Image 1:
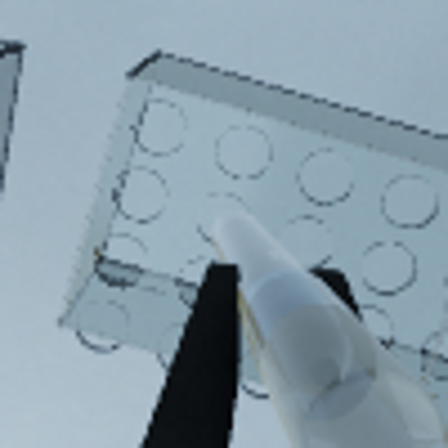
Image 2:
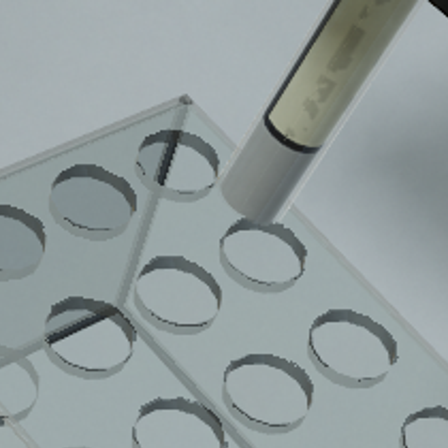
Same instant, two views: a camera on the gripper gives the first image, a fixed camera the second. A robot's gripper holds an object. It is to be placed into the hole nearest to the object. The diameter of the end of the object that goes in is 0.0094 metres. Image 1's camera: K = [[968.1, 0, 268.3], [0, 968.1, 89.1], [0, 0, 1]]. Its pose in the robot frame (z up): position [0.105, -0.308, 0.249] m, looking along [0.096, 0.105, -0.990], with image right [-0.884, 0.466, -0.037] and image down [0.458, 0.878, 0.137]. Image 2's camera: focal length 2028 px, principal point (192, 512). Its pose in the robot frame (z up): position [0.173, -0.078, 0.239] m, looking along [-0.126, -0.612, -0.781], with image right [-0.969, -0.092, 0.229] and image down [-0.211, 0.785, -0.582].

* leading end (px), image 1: (235, 234)
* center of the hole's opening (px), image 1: (222, 220)
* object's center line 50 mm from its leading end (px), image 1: (258, 269)
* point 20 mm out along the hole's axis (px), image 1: (214, 247)
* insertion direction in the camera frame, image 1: [0.04, -0.14, 0.99]
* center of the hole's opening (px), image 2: (178, 291)
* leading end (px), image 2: (250, 198)
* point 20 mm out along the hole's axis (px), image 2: (214, 184)
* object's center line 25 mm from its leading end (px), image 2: (345, 48)
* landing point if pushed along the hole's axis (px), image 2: (214, 297)
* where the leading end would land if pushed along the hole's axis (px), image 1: (241, 209)

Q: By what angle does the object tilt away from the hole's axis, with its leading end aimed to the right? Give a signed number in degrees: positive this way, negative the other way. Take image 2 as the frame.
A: -11

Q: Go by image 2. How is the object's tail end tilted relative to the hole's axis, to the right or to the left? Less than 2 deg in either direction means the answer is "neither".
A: right

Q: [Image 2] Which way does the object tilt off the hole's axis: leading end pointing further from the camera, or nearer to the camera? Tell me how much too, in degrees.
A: nearer, 7 deg

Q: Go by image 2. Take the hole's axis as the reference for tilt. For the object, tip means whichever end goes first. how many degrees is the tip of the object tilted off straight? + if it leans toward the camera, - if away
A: +7°

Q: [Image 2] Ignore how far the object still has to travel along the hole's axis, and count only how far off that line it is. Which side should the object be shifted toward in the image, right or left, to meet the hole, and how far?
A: Left, 4.7 mm

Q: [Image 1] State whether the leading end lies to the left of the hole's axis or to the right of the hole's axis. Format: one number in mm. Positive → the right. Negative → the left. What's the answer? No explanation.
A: 3.3

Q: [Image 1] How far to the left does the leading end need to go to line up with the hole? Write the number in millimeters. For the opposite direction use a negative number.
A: 3.3

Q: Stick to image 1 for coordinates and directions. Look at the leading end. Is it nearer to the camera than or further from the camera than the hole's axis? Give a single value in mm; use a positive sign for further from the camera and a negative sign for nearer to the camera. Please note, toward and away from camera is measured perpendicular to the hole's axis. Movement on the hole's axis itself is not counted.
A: -3.5
